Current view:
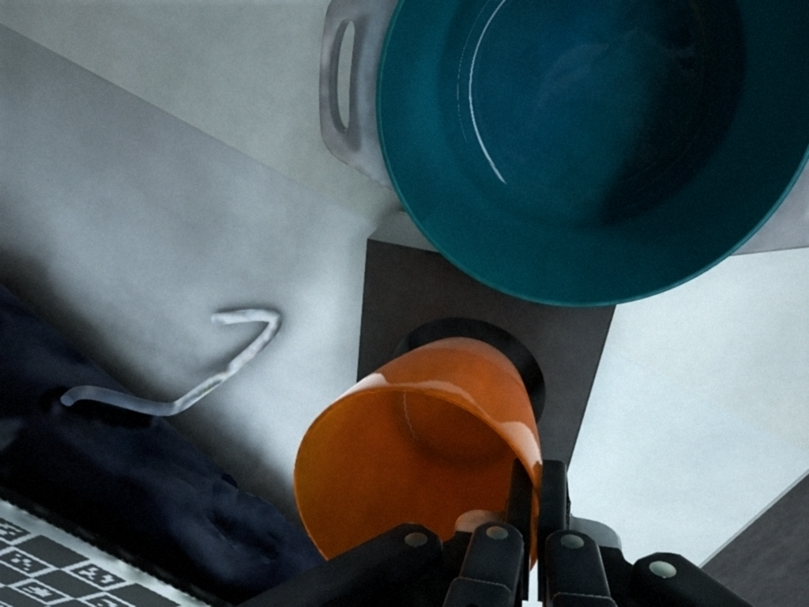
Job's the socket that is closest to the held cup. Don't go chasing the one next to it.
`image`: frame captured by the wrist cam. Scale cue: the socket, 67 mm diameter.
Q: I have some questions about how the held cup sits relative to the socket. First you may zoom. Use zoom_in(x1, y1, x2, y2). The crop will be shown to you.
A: zoom_in(270, 187, 690, 607)
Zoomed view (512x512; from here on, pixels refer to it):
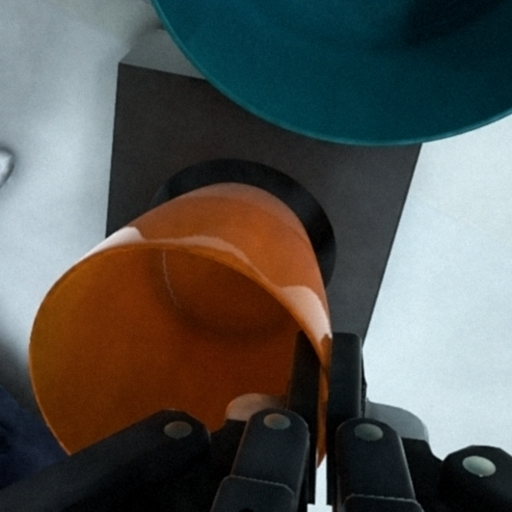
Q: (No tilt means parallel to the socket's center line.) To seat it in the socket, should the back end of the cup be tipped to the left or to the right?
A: right
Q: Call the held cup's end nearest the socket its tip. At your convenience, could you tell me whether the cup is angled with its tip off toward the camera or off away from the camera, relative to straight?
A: Away
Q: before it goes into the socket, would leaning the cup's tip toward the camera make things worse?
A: no
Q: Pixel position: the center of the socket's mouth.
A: (237, 245)
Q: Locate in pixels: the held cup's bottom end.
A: (236, 252)
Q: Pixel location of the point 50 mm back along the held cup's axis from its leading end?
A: (200, 328)
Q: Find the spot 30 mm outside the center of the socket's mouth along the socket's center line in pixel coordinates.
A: (219, 297)
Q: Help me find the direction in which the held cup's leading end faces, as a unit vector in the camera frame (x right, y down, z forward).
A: [0.29, -0.28, 0.91]
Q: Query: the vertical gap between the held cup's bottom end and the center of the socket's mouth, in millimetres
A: 4.1 mm
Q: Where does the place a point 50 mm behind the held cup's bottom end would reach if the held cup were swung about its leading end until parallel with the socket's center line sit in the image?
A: (204, 350)
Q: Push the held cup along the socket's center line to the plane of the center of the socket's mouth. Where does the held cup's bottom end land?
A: (238, 246)
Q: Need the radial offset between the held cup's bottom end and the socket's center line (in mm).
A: 0.4 mm
